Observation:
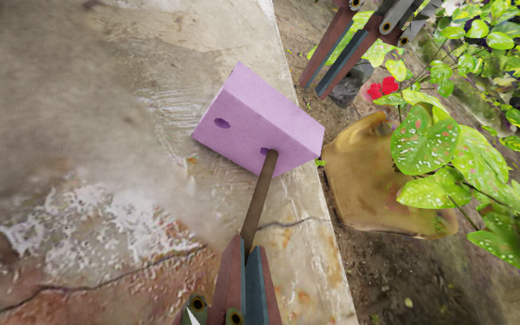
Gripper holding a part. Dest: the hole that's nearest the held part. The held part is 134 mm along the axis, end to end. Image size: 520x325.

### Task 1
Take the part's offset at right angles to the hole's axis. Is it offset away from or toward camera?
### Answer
Toward

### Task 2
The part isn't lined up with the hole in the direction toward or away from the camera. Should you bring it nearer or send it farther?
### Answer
Farther

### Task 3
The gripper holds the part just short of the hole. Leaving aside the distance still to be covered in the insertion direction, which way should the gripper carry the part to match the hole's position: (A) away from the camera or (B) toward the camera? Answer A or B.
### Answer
A

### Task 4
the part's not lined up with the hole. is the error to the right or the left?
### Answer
to the right

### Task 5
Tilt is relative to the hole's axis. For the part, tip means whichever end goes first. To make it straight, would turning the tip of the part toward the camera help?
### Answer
Yes

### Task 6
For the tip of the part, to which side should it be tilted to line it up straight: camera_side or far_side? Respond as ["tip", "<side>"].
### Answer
["tip", "camera_side"]
